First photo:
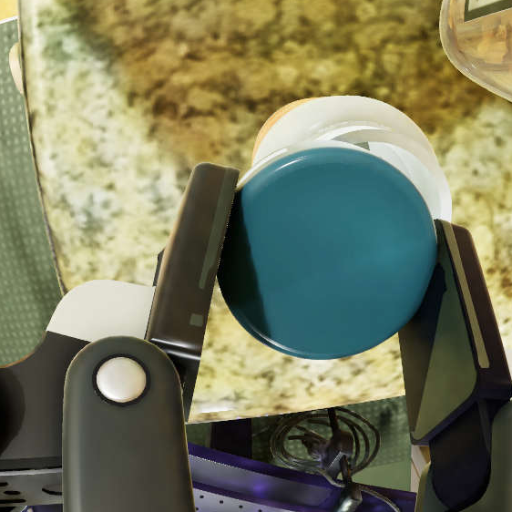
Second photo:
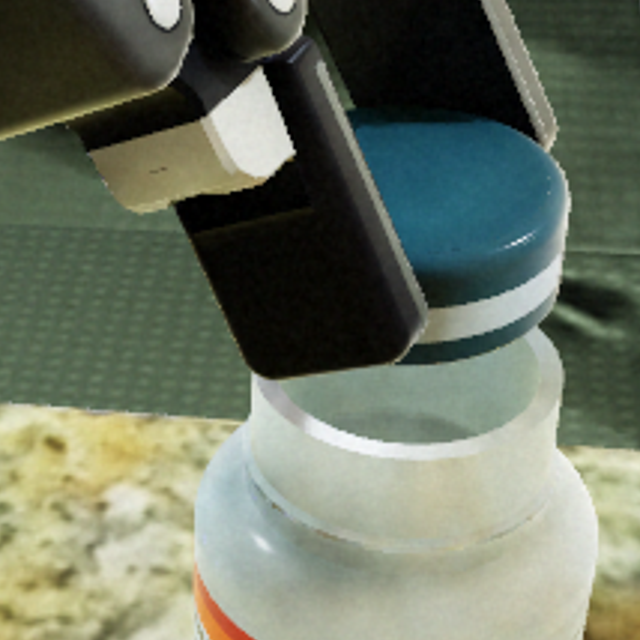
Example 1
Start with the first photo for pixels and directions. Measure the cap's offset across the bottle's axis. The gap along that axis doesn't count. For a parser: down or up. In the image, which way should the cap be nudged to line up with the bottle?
up
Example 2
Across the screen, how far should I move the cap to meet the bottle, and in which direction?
11.2 mm to the right
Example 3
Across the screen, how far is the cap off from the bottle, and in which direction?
11.2 mm to the left
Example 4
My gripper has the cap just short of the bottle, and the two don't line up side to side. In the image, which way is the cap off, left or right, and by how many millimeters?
Left, 11.2 mm
